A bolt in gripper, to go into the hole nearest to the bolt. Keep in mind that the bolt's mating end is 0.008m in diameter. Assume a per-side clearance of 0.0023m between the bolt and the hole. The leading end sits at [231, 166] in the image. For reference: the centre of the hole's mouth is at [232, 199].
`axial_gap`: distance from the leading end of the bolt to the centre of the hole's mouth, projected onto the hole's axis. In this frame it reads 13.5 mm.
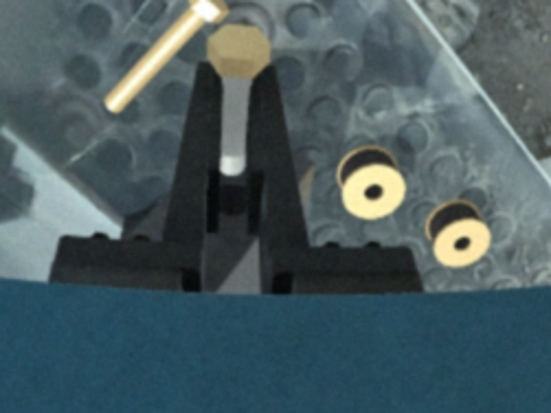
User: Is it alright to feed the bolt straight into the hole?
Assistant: No. Shift the bolt 1.8 mm closer to the camera. Then slide it straight in.
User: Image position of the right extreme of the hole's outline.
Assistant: [252, 200]
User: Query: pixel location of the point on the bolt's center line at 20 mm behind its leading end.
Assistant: [234, 116]
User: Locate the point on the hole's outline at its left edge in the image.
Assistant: [211, 198]
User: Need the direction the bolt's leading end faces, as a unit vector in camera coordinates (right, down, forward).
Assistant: [-0.10, 0.79, 0.60]
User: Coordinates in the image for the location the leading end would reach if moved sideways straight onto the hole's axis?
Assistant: [233, 170]
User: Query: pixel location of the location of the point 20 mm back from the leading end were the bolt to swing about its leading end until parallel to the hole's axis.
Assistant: [232, 117]
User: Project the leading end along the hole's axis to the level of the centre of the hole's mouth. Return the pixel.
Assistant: [230, 194]
